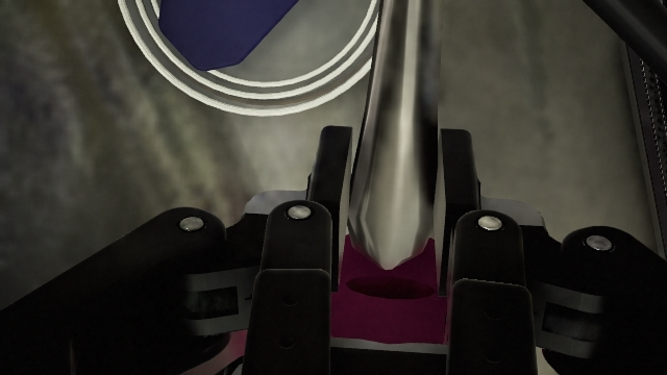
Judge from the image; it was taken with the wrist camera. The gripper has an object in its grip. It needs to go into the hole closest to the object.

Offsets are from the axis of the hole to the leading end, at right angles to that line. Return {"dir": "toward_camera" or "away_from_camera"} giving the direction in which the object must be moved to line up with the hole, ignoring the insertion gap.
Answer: {"dir": "away_from_camera"}

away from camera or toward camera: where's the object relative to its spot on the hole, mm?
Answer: toward camera, 3.3 mm

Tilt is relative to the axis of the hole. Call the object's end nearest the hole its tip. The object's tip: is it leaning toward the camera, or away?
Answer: toward

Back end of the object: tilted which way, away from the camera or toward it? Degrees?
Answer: Away from the camera, 6°

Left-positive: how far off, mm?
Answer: 1.8 mm
